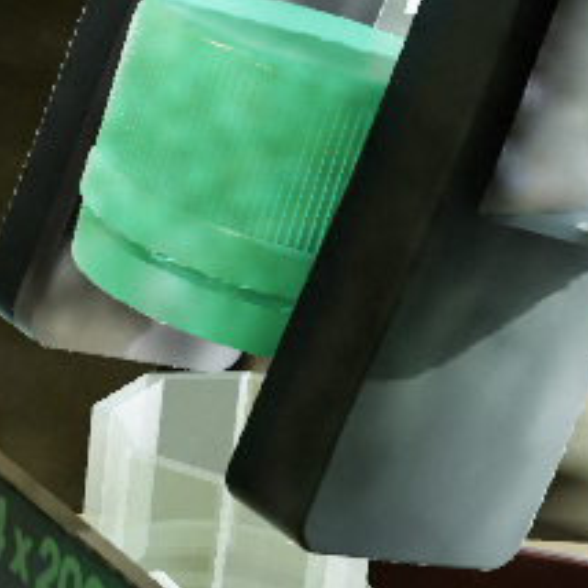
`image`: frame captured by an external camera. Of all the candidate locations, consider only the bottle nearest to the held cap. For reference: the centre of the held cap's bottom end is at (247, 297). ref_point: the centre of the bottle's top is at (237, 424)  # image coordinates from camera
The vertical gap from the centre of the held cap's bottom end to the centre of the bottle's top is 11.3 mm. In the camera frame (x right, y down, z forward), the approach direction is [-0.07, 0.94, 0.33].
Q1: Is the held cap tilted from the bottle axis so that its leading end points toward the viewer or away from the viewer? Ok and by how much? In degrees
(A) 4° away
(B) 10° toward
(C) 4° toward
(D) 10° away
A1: C

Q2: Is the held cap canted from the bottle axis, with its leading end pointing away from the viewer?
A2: No

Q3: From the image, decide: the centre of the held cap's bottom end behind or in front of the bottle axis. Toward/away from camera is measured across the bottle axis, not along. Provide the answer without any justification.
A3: In front

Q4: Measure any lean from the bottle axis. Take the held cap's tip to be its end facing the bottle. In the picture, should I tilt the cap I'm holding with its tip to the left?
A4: No

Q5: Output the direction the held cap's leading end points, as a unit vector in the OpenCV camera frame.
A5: [-0.26, 0.93, 0.27]

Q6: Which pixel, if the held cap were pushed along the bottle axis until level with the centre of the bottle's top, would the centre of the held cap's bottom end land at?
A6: (231, 447)
